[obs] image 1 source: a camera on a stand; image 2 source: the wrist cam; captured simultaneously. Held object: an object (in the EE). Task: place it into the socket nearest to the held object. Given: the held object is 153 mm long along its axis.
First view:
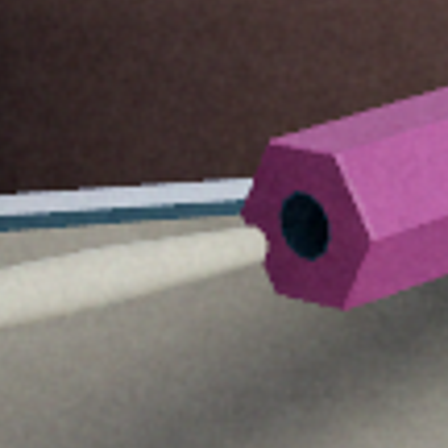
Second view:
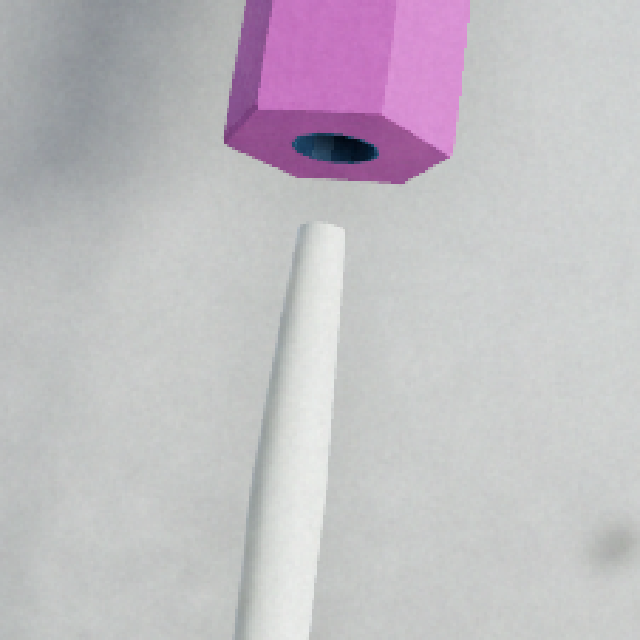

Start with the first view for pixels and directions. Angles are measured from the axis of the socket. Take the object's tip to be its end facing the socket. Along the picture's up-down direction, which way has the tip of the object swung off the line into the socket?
Downward

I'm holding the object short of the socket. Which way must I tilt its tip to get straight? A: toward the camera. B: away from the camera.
A

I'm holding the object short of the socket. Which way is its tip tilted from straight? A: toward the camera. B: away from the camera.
B

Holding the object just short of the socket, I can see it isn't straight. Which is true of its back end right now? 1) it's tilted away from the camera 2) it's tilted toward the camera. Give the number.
2
